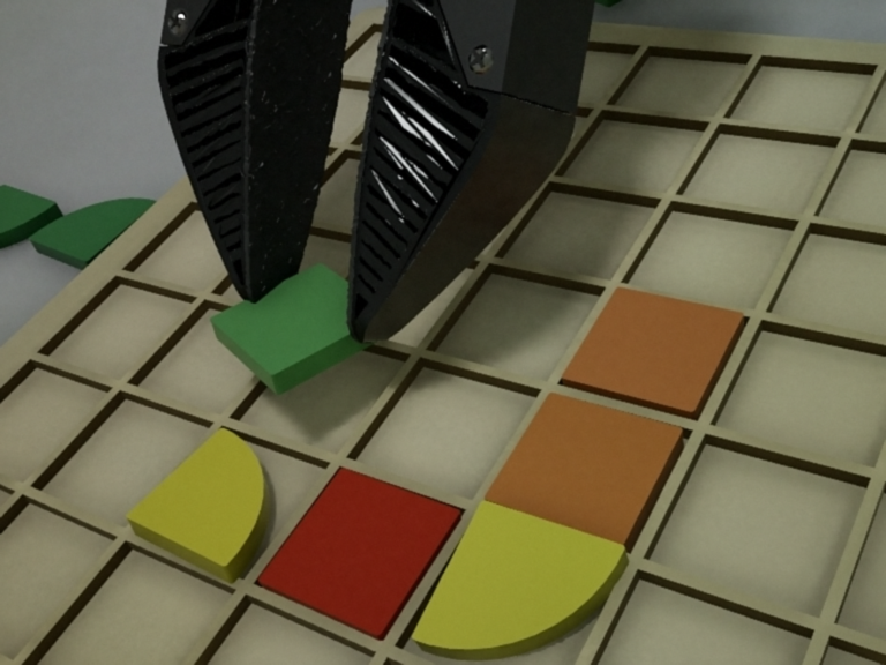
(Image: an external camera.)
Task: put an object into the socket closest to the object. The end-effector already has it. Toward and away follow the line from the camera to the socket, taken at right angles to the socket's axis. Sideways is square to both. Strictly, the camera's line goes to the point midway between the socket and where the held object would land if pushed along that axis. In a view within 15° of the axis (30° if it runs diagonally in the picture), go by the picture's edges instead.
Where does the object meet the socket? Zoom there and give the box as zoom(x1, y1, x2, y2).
zoom(160, 130, 510, 480)
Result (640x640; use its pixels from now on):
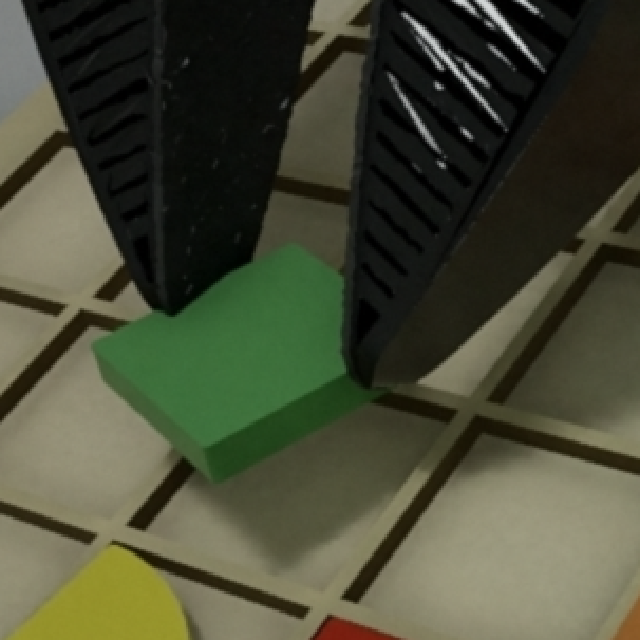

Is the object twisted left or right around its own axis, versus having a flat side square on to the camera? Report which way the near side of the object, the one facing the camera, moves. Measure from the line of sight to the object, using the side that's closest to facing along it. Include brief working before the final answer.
Across its lower end, its midline runs from (155, 430) to (363, 320)
Square to the camera, that would run from (142, 406) to (379, 341)
So it's rolled about 21° right
Final answer: Right

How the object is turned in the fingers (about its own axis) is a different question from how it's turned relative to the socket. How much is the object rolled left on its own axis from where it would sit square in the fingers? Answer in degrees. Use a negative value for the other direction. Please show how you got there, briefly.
Across its lower end, its midline runs from (155, 430) to (363, 320)
Square in the fingers, that would run from (179, 444) to (338, 309)
So it's rolled about 18° left
Final answer: +18

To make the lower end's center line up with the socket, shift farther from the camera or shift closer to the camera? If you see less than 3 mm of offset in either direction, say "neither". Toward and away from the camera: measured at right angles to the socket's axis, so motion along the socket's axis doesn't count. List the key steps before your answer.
Lower end at (262, 374), socket at (292, 467)
Gap along the axis ≈ 12.8 mm
Pushed straight in, it lands at (297, 453)
Its miss has a component of 10.9 px farther from the camera
Scale that way ≈ 6.04 px/mm
Offset = 10.9 / 6.04 = 1.8 mm
Final answer: neither

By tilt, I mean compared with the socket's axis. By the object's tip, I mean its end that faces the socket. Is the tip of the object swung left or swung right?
It's swung left.

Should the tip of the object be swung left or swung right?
It should be swung right.

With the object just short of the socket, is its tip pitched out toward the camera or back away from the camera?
Out toward the camera

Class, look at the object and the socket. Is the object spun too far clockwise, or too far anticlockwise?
clockwise

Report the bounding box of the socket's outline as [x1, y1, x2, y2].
[123, 356, 461, 595]

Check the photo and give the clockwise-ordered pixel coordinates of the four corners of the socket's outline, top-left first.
(265, 356), (461, 409), (323, 595), (123, 526)

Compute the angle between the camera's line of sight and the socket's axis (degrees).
47°

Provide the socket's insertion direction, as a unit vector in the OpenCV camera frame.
[0.22, 0.70, 0.67]

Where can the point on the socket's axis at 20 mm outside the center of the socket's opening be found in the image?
(234, 340)

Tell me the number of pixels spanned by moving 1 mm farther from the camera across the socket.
6.1

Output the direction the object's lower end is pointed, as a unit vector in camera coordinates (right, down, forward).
[0.15, 0.80, 0.58]

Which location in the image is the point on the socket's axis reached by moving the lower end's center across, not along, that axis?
(256, 388)

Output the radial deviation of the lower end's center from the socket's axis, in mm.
2.1 mm
